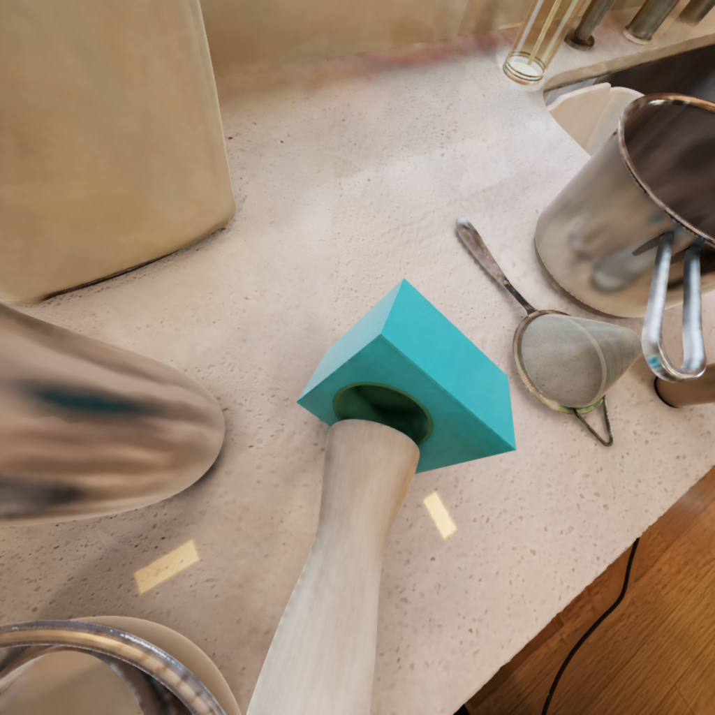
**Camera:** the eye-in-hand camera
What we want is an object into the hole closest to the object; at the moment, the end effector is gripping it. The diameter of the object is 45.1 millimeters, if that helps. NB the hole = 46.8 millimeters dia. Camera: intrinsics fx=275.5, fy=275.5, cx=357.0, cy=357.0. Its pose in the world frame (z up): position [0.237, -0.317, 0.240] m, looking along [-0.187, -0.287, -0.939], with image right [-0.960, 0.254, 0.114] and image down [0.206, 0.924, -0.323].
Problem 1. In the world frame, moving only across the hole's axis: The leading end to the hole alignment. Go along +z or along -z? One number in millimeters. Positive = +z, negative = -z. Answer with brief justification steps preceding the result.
Move right ≈ 0.0 mm, along [-0.82, 0.55, 0.15]
Move to the far side ≈ -8.3 mm, along [0.12, 0.42, -0.90]
z: 0.0 × 0.15 + -8.3 × -0.9 = 7.5 mm
=> 7.5
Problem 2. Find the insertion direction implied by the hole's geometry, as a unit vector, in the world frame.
[-0.56, -0.72, -0.41]
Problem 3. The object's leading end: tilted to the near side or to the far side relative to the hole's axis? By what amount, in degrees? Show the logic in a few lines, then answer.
If it were straight, the object would be seen about 60° from end-on
It's seen about 68° from end-on
Its tail end leans 68 - 60 = 8° to the far side, so its leading end points to the near side
=> Near side, 8 degrees
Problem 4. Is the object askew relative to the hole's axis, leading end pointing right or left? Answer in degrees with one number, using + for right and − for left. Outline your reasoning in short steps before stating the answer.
Leading end at (374, 438)
50 mm back along its center line: (345, 558)
If it were straight, that would be at (339, 553)
The difference has a component of 7.5 px right
At about 2.67 px/mm, that's 7.5 / 2.67 = 2.8 mm
Its tail end leans asin(2.8 / 50) = 3° that way, so its leading end points left
=> -3
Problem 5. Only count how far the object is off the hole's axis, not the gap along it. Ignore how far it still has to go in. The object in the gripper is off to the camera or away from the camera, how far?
Away from the camera, 8.3 mm.
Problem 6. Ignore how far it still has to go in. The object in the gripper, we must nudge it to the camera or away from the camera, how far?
To the camera, 8.3 mm.
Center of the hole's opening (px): (380, 418)
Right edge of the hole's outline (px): (427, 433)
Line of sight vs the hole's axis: 55 degrees
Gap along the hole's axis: 6.9 mm
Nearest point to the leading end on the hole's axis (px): (377, 429)
